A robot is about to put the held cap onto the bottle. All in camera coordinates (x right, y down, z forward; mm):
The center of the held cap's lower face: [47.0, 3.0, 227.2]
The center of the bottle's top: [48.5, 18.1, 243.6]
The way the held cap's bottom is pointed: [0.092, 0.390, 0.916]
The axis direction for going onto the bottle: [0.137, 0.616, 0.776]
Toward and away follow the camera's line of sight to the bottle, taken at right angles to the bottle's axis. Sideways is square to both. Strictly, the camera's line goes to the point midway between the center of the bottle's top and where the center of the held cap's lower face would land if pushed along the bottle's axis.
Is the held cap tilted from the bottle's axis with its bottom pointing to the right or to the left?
left

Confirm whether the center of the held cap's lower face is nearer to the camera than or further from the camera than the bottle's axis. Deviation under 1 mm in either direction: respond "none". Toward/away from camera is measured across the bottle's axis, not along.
further

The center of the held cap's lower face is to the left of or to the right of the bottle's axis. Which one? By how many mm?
right, 1.3 mm

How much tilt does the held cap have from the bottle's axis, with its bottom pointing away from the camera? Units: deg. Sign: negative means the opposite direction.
15
